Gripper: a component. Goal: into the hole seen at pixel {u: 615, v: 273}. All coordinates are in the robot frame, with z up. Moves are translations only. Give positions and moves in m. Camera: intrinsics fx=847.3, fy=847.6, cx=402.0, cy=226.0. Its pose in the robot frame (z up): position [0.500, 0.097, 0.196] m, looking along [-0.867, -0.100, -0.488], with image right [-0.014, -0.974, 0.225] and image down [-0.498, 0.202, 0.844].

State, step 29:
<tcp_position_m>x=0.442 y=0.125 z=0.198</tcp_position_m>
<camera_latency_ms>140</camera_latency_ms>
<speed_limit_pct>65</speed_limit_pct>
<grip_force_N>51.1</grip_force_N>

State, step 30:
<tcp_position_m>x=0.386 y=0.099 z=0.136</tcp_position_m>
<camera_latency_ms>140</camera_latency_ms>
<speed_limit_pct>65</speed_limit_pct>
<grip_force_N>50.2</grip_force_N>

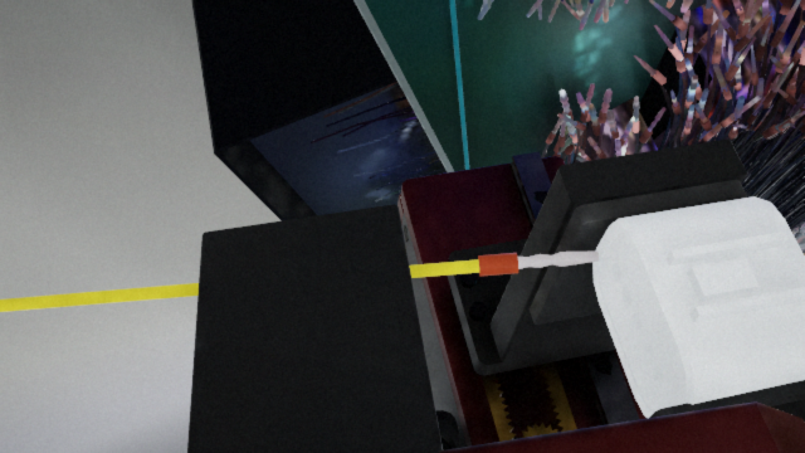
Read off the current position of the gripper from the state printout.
x=0.386 y=0.099 z=0.136
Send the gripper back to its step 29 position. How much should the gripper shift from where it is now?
x=0.056 y=0.026 z=0.062
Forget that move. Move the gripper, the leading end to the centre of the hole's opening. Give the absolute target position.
x=0.386 y=0.098 z=0.139
